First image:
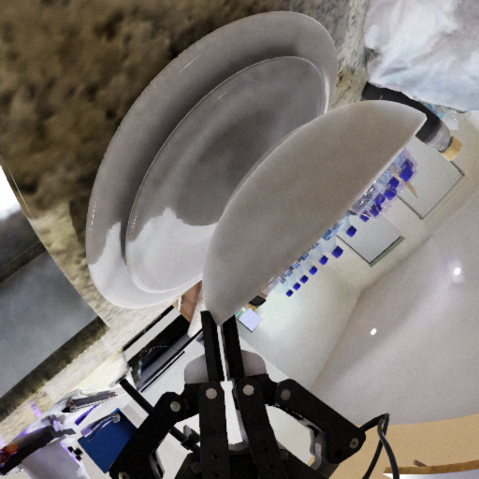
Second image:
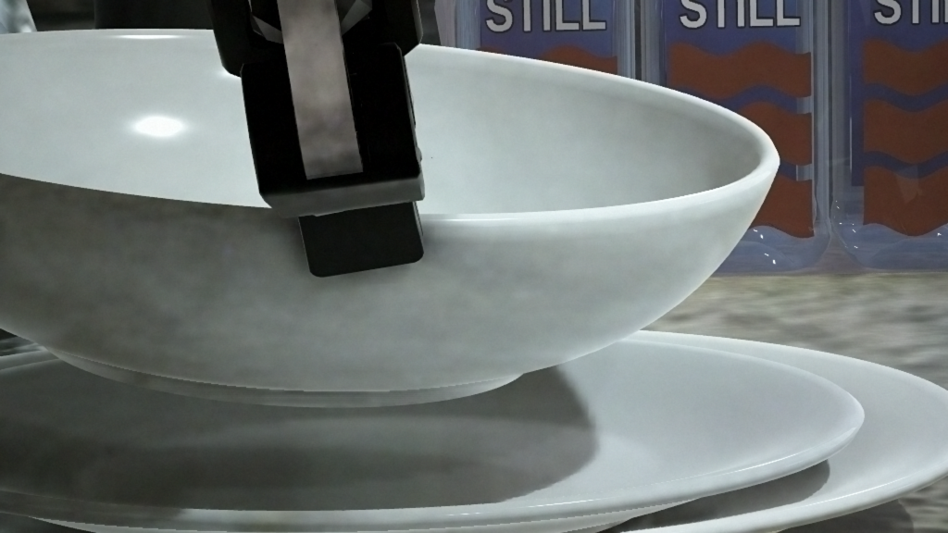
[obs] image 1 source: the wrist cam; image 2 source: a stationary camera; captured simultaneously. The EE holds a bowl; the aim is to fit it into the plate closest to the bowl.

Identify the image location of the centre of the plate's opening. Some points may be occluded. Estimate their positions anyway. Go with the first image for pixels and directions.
(246, 191)
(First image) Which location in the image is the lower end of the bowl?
(277, 178)
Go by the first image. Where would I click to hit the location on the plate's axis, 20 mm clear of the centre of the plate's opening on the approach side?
(266, 207)
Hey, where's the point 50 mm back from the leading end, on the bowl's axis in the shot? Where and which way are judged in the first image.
(324, 225)
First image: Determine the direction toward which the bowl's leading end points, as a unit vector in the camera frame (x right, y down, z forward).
[-0.66, -0.72, 0.20]
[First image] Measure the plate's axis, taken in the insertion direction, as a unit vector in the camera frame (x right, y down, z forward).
[-0.74, -0.63, 0.22]
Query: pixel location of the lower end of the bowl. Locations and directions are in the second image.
(285, 341)
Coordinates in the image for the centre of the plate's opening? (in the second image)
(362, 409)
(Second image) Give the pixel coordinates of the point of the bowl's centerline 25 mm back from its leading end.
(291, 230)
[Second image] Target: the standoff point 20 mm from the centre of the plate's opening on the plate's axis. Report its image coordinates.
(360, 318)
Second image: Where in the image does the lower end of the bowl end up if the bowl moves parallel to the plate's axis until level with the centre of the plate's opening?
(287, 399)
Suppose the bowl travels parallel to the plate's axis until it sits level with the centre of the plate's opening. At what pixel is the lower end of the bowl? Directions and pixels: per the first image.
(263, 168)
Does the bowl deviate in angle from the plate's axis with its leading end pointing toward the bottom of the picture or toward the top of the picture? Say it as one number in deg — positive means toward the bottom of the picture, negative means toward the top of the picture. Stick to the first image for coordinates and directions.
-7
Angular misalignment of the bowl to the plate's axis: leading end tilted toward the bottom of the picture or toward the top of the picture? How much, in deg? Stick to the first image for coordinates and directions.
Up, 7 degrees
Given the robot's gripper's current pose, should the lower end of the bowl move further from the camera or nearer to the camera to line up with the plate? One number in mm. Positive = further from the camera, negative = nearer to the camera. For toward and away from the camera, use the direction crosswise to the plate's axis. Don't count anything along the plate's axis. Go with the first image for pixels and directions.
0.4
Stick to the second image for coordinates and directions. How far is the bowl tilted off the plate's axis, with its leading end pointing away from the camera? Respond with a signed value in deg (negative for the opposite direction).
5
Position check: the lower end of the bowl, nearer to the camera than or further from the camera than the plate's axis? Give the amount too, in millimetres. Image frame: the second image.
Further, 15.3 mm
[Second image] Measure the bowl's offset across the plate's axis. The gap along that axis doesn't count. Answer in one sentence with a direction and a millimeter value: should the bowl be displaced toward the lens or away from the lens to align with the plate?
It should be displaced 15.3 mm toward the lens.
